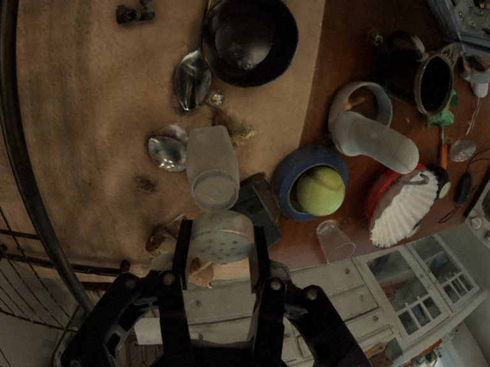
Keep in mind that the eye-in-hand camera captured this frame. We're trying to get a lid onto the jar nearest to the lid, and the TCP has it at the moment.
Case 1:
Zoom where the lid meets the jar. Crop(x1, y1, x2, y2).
crop(150, 140, 290, 280)
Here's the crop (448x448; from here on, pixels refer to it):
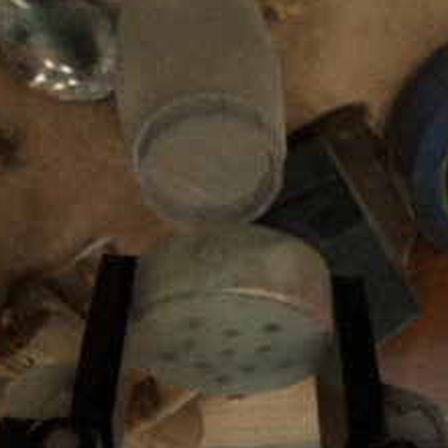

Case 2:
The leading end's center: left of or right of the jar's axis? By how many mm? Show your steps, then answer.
Leading end at x=228, y=283, jar at x=211, y=178
Gap along the axis ≈ 36.5 mm
Pushed straight on, it lands at x=212, y=178
Its miss has a component of 0.6 px right
Scale that way ≈ 4.16 px/mm
Offset = 0.6 / 4.16 = 0.1 mm
So: 0.1 mm right

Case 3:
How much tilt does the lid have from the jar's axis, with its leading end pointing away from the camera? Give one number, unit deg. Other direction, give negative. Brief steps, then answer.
If it were straight, the lid would be seen about 44° from end-on
It's seen about 54° from end-on
Its tail end leans 54 - 44 = 10° farther from the camera, so its leading end points closer to the camera
So: -10

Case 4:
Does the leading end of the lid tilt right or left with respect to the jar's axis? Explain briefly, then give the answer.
Leading end at x=228, y=283
10 mm back along its center line: x=228, y=325
If it were straight, that would be at x=234, y=319
The difference has a component of 7.6 px left
At about 5.19 px/mm, that's 7.6 / 5.19 = 1.5 mm
Its tail end leans asin(1.5 / 10) = 9° that way, so its leading end points right
So: right
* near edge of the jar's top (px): x=202, y=115
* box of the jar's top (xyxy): [138, 115, 283, 234]
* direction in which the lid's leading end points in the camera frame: [-0.05, -0.68, 0.73]
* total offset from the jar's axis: 0.2 mm
